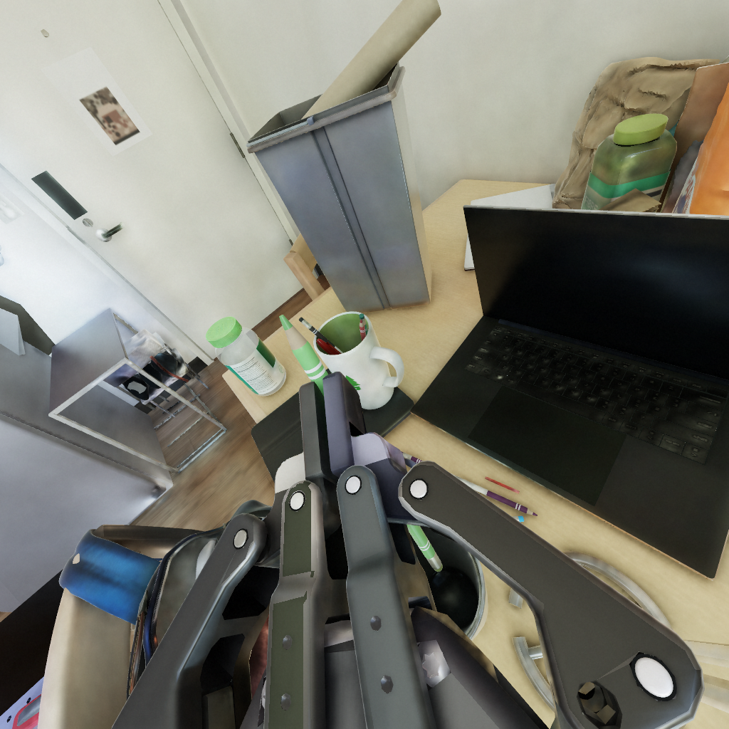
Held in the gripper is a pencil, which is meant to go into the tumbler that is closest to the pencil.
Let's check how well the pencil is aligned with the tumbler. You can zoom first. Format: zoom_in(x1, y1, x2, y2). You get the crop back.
zoom_in(340, 479, 590, 729)
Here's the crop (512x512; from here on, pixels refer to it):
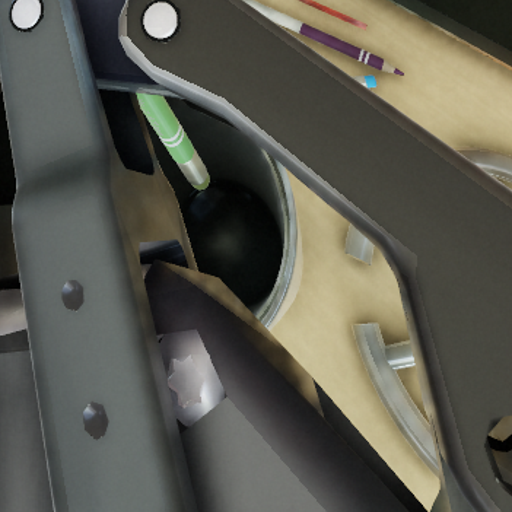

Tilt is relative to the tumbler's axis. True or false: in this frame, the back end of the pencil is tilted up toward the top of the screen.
True

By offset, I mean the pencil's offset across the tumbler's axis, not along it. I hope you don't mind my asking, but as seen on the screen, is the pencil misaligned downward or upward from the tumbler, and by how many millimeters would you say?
Upward, 4.3 mm

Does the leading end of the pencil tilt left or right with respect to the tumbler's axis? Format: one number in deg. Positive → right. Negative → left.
5.5

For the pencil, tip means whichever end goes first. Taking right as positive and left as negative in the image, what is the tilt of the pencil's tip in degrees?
5.5°

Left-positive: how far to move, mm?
13.2 mm

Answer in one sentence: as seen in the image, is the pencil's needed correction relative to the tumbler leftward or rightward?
Its needed correction is leftward.

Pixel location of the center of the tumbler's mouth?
(164, 201)

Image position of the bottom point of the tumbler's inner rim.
(180, 363)

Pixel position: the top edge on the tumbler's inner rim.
(152, 73)

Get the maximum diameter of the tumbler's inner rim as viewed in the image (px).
291 px

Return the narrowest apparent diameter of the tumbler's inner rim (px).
234 px

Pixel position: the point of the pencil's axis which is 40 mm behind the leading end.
(160, 116)

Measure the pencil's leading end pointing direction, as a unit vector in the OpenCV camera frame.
[0.40, 0.77, 0.50]

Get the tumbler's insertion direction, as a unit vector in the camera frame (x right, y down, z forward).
[0.32, 0.61, 0.72]

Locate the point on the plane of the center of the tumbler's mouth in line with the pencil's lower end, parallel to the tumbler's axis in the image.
(203, 183)
